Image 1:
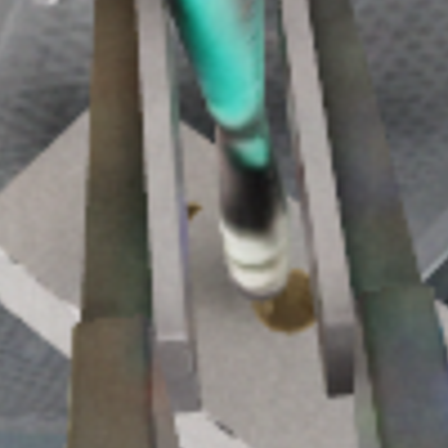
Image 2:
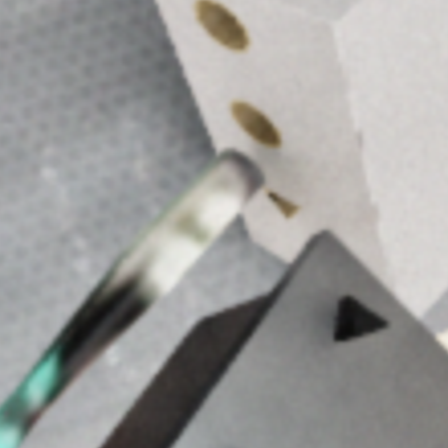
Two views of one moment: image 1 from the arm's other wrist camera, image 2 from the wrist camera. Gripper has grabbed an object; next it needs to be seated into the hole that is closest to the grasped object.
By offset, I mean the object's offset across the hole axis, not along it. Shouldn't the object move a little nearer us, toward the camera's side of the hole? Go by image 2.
Yes
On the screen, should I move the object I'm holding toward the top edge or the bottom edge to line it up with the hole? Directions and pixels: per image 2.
top
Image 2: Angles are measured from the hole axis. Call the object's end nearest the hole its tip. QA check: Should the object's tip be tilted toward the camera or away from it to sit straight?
The tip should be tilted 8° toward the camera.
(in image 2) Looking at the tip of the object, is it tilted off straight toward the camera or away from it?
Away
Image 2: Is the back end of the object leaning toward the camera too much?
Yes
